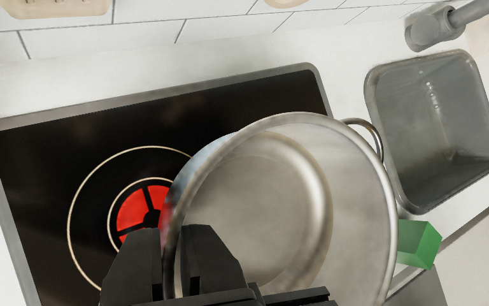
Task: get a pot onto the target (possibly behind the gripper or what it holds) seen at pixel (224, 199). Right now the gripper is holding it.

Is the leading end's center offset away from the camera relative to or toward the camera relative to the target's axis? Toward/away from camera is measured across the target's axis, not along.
Toward

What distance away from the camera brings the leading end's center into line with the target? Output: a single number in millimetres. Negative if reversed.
7.2

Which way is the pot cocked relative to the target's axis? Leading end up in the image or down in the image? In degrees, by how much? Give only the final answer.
Up, 9 degrees

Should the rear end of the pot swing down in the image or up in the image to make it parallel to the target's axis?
Up
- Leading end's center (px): (249, 223)
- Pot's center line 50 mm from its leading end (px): (300, 250)
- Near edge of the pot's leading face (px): (169, 218)
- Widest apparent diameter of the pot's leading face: 167 px
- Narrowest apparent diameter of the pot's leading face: 141 px
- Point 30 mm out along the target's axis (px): (240, 199)
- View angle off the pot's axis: 31 degrees
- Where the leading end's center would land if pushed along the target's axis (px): (214, 217)
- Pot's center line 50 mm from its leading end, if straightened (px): (300, 231)
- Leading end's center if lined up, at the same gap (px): (262, 200)
